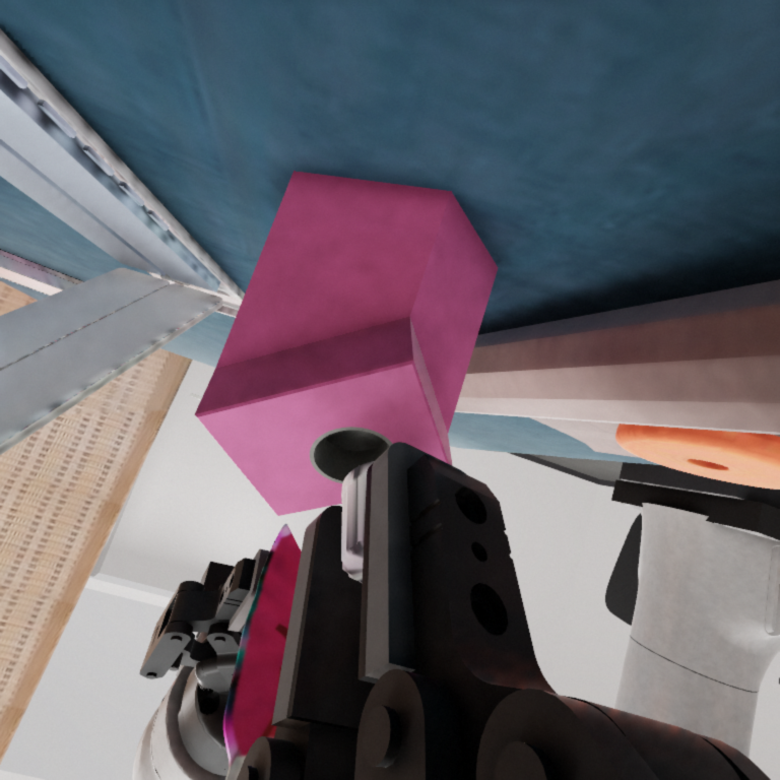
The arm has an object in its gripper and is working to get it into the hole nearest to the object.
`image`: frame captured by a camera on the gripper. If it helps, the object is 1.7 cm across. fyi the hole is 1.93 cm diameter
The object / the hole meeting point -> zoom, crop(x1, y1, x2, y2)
crop(250, 340, 500, 590)
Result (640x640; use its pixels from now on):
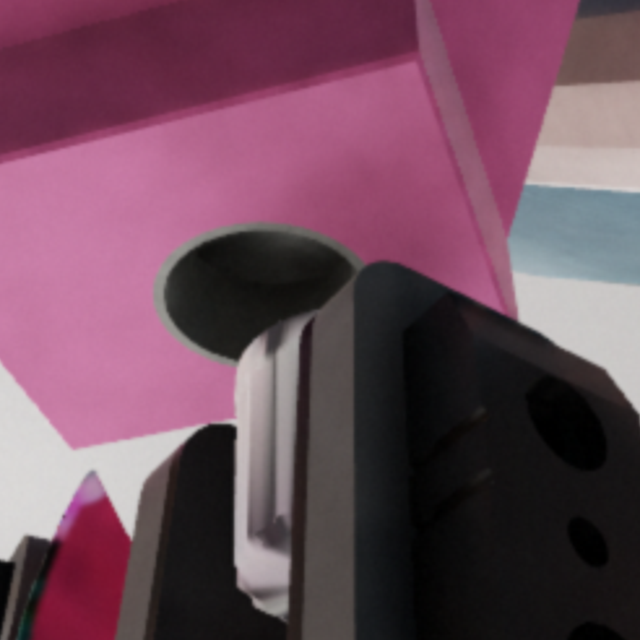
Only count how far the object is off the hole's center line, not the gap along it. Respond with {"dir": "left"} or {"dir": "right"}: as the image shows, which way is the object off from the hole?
{"dir": "right"}
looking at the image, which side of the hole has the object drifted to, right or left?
right
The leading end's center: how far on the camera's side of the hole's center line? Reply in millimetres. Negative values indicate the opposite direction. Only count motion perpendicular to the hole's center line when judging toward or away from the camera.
6.7
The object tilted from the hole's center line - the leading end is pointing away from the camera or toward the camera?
away
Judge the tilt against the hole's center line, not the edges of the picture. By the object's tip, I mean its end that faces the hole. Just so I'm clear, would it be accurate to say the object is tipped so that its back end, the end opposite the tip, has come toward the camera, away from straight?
Yes
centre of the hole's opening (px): (266, 301)
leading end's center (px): (339, 381)
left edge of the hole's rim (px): (163, 298)
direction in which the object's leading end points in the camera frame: [-0.03, -0.59, 0.81]
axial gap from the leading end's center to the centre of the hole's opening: 14.1 mm
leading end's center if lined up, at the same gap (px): (257, 427)
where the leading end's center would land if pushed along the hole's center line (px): (340, 255)
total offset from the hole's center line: 9.5 mm
